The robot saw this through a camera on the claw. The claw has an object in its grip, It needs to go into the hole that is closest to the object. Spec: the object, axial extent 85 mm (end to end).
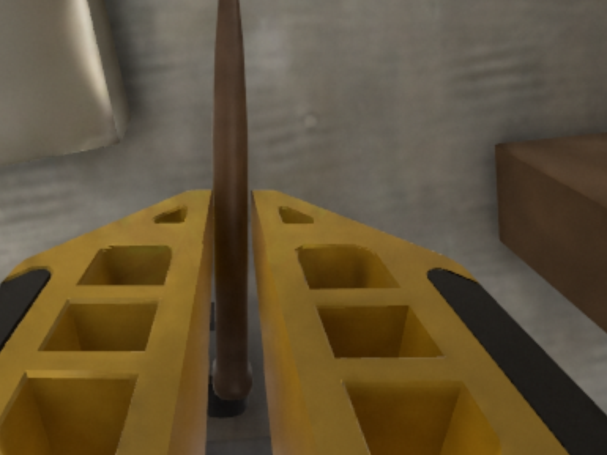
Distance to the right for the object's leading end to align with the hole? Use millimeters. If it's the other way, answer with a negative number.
-2

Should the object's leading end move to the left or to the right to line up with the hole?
Left

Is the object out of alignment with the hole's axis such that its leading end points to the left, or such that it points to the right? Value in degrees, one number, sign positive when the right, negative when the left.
-1

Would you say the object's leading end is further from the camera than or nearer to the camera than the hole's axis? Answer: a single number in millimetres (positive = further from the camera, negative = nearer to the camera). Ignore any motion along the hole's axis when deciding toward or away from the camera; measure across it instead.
0

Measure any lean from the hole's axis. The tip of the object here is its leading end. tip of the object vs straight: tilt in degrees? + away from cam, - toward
+6°

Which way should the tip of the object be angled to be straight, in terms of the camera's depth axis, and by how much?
Toward the camera, 6°
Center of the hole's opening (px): x=223, y=394
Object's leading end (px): x=232, y=384
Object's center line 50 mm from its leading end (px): x=230, y=160
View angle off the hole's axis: 46 degrees
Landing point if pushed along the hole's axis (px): x=232, y=393
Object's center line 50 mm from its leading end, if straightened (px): x=225, y=149
